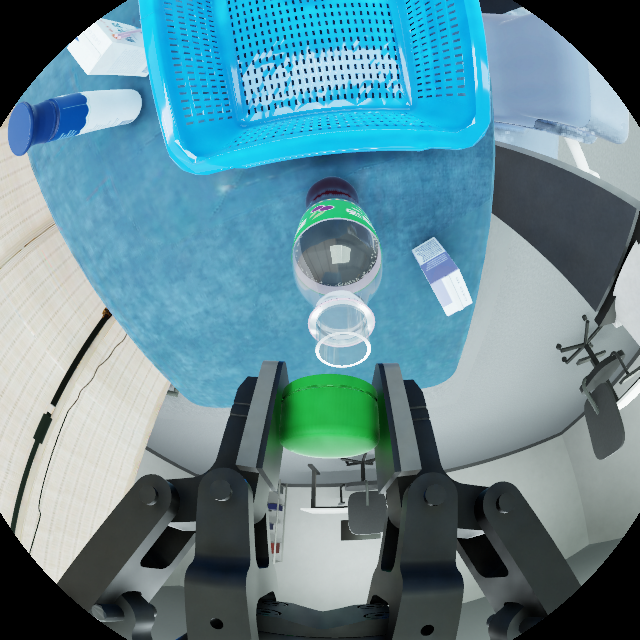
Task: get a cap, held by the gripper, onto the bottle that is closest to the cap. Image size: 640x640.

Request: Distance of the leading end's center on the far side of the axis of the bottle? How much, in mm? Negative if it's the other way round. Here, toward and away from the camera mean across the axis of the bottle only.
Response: -15
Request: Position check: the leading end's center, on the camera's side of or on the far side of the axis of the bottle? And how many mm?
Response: Camera's side, 15 mm
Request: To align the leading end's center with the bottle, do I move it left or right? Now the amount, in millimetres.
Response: Right, 6 mm
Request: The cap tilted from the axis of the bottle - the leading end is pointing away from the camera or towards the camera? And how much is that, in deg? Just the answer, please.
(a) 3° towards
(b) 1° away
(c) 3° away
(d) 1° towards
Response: a
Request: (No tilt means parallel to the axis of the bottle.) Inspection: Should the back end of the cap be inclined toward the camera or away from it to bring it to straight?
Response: The back end should be inclined 3° toward the camera.
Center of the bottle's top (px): (343, 351)
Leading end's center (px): (329, 398)
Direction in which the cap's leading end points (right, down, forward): [0.03, -0.72, 0.69]
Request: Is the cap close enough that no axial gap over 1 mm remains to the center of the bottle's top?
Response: No
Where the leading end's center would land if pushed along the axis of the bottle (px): (329, 328)
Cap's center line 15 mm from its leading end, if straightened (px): (329, 441)
